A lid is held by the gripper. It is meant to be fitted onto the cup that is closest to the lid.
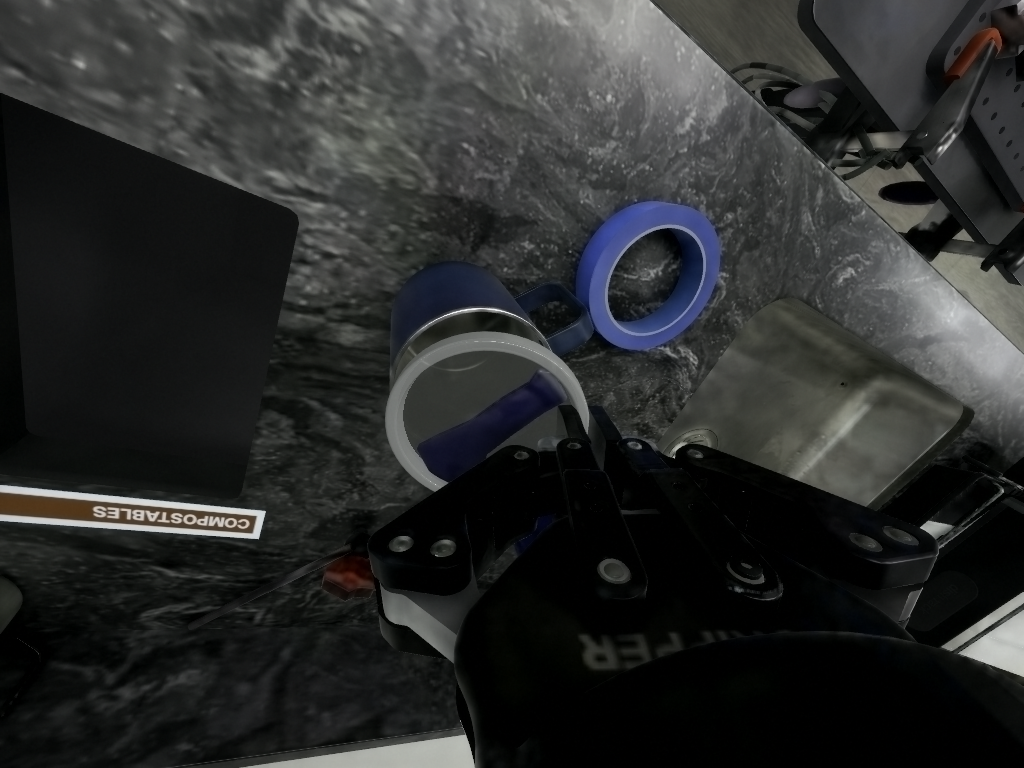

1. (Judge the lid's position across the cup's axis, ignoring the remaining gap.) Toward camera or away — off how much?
1.2 mm away from the camera.

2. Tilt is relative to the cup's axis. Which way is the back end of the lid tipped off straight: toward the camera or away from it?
The back end is tipped toward the camera.

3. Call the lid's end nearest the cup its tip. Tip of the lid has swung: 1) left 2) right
2
